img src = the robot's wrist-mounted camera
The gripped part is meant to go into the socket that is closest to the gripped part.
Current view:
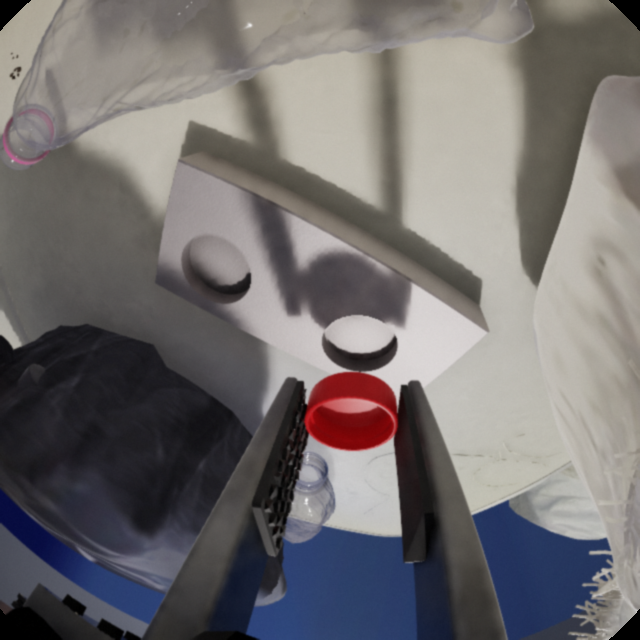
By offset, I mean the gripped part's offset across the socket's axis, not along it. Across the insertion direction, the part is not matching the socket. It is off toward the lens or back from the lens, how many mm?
Back from the lens, 2.1 mm.

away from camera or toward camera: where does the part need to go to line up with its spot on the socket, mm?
toward camera, 2.1 mm

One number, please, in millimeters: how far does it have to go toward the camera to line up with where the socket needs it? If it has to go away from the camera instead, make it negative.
+2.1 mm

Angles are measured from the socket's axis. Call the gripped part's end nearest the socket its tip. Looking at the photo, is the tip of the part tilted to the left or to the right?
To the left.

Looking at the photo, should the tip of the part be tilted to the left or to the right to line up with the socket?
To the right.

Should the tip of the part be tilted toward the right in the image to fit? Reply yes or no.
yes

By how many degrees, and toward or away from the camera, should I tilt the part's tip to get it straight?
5 degrees, toward the camera.
